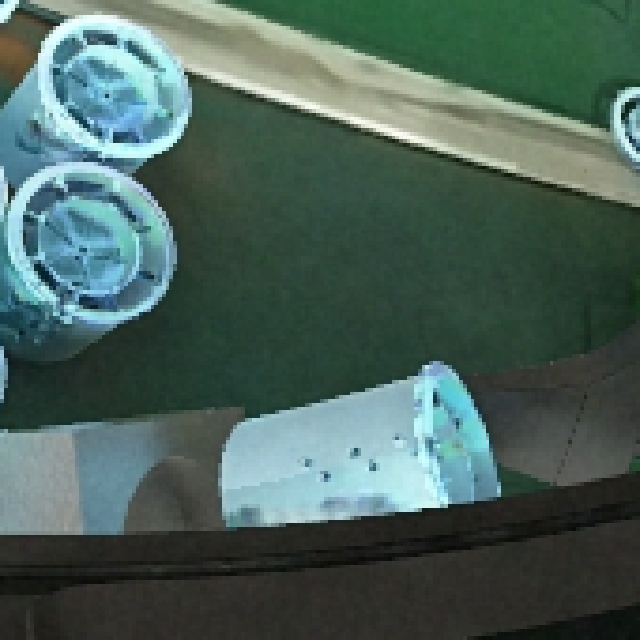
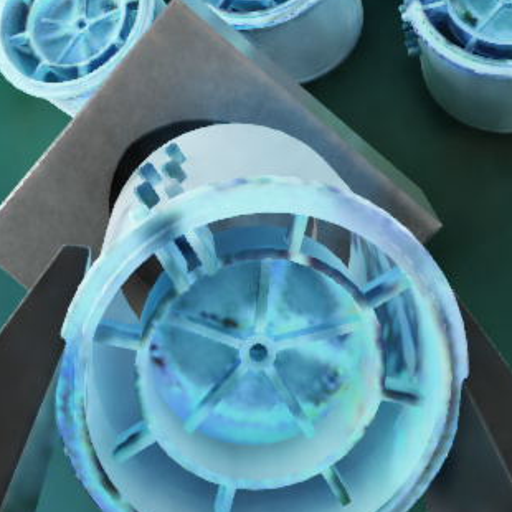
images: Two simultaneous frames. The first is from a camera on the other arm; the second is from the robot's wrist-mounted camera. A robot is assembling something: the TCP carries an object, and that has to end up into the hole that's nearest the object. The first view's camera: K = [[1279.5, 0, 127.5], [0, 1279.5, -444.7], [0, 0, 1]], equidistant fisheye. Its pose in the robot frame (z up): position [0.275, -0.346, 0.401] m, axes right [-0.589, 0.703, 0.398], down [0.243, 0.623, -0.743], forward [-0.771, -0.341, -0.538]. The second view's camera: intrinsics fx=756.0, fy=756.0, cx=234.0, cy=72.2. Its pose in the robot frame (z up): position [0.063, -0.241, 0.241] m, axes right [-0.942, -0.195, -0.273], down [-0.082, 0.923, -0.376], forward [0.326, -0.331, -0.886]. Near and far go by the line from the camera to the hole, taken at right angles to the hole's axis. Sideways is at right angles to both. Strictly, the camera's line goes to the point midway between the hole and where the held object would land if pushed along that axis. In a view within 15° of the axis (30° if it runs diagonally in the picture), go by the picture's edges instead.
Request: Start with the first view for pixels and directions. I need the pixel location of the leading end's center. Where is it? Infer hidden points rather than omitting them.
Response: (266, 508)

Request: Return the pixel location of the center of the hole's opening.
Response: (181, 548)

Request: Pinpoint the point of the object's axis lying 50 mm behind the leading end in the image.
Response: (448, 465)

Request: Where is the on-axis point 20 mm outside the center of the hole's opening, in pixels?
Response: (247, 546)

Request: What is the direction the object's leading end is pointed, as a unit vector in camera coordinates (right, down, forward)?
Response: [-0.85, 0.45, 0.27]

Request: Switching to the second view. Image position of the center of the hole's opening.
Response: (203, 230)

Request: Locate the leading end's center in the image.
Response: (233, 246)

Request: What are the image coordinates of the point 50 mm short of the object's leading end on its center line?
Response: (262, 369)

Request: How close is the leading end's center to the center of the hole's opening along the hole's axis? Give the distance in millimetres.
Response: 24.9 mm

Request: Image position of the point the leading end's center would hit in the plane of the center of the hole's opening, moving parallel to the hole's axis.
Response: (242, 209)

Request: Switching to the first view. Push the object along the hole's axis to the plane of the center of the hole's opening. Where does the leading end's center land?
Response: (185, 512)

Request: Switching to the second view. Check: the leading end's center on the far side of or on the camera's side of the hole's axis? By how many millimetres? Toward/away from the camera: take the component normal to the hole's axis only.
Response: camera's side, 7.7 mm

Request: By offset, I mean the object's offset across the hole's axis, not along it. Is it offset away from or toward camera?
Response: Toward

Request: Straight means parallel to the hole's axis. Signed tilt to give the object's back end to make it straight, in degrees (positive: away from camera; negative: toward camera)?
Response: +3°

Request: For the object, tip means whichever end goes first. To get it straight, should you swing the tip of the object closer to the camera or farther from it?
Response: closer

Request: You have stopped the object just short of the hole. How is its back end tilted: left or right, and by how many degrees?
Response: Right, 9°

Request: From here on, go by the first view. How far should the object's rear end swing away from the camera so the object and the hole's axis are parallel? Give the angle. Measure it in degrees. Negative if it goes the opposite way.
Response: -5

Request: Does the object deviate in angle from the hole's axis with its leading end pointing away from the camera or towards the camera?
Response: towards
